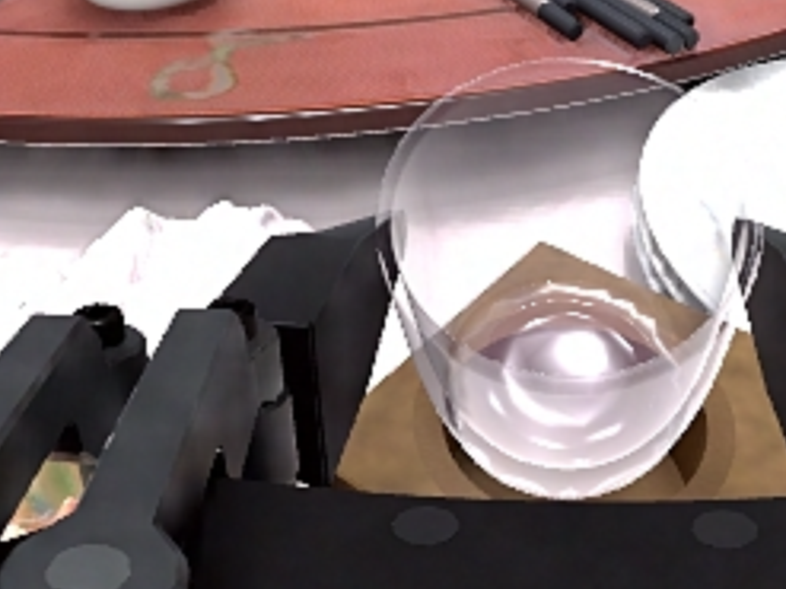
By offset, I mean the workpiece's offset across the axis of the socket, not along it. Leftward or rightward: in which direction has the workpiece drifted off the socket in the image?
Leftward

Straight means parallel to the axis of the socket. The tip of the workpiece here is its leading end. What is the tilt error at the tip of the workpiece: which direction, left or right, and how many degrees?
Right, 2°

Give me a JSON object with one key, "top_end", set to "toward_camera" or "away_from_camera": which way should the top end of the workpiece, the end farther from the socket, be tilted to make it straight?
{"top_end": "away_from_camera"}
